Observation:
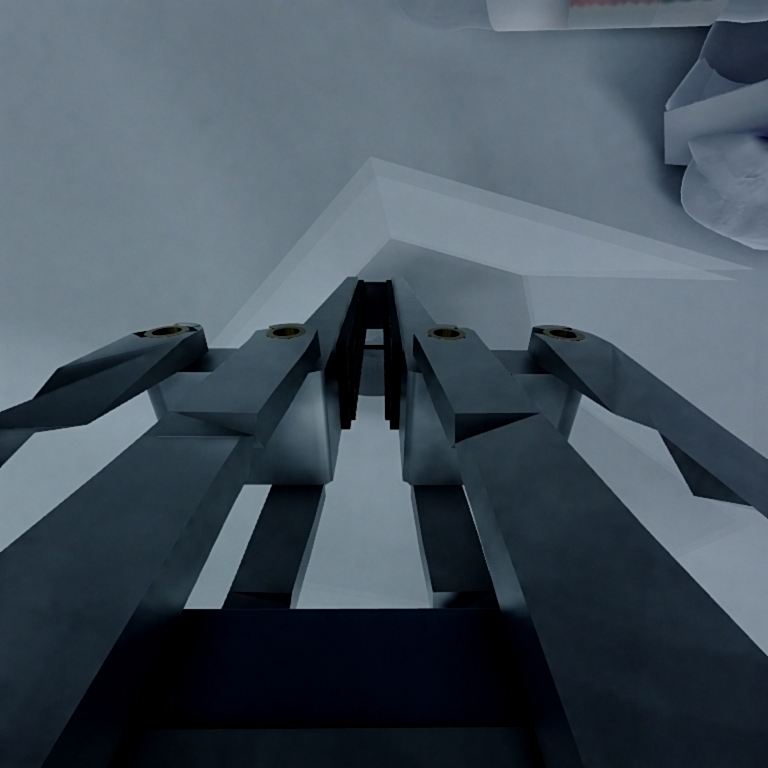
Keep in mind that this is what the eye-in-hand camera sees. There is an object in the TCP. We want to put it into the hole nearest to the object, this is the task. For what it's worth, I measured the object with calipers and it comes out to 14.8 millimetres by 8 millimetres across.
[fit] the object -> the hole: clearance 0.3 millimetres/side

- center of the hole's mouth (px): (375, 347)
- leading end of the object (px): (375, 328)
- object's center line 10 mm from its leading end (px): (375, 304)
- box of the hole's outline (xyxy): [356, 345, 393, 349]
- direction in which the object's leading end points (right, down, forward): [0.00, 0.99, 0.14]
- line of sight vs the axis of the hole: 77.7 degrees
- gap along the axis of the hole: 7 mm
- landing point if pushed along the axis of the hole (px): (375, 345)

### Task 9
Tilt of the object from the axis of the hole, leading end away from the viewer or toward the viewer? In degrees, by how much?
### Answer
10.7 degrees toward

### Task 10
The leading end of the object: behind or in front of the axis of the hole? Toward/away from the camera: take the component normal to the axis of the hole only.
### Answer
behind

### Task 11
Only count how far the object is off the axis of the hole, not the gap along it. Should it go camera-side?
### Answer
Yes.

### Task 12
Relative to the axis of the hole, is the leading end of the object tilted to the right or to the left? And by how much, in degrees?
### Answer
0.7 degrees left
